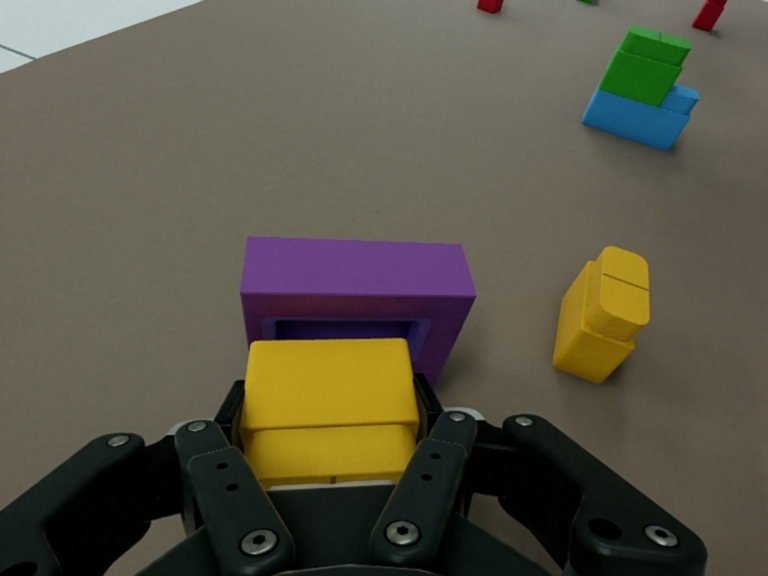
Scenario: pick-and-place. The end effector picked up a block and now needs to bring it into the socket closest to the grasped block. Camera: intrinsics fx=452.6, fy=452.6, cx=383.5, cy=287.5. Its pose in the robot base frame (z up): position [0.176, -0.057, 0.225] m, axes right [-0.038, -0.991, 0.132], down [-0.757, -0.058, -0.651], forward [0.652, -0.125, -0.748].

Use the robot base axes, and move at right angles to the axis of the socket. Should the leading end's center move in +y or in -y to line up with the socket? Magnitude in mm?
-y, 7.7 mm
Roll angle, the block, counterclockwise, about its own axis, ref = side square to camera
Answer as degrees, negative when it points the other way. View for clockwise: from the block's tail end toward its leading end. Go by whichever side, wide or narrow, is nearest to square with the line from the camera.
-1
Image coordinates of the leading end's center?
(330, 364)
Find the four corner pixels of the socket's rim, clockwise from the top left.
(272, 320), (421, 321), (408, 359), (275, 360)
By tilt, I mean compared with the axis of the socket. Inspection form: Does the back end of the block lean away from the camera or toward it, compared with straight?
The back end leans 9° toward the camera.
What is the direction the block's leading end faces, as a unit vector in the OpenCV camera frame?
[-0.10, -0.65, 0.76]
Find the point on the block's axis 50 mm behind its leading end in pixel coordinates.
(332, 479)
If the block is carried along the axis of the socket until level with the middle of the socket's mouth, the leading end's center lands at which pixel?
(329, 334)
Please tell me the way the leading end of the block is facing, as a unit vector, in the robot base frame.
[0.99, 0.05, -0.16]
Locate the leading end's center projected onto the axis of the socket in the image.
(347, 370)
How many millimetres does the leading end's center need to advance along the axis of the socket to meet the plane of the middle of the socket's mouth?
14.8 mm
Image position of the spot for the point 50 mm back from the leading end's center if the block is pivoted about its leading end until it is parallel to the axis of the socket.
(333, 489)
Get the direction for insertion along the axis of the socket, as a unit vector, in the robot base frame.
[1.00, 0.06, 0.00]
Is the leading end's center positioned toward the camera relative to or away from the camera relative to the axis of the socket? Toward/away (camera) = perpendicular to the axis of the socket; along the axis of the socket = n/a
Toward
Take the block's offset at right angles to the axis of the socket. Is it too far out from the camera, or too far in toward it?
Too far in toward the camera, 5.9 mm.
